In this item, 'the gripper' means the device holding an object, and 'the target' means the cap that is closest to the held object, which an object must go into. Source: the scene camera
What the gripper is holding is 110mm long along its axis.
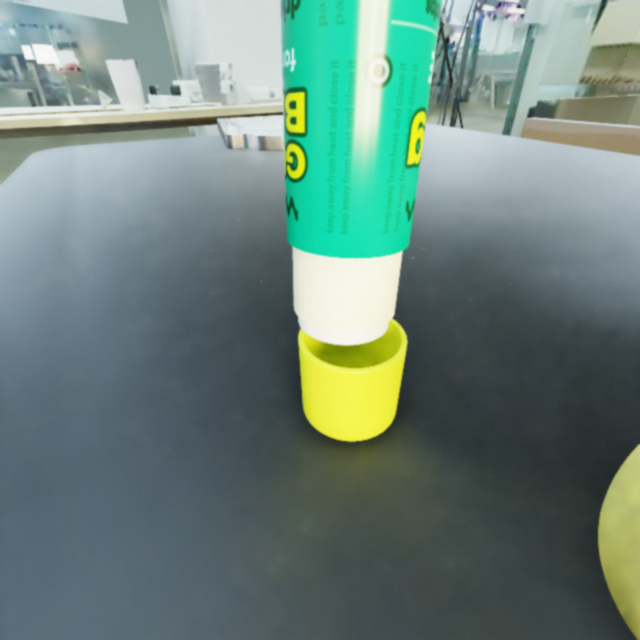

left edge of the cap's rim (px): (303, 333)
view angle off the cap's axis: 53°
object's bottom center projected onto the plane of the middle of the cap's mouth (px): (342, 335)
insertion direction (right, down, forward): [0.01, 0.82, 0.57]
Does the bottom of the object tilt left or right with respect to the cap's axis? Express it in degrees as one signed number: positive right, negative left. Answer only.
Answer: -1
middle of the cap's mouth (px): (352, 335)
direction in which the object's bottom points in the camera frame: [-0.02, 0.88, 0.48]
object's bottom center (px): (343, 322)
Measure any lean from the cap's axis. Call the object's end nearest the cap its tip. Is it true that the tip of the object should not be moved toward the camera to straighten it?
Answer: Yes
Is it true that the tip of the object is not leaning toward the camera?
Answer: No
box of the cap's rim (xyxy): [303, 309, 401, 368]
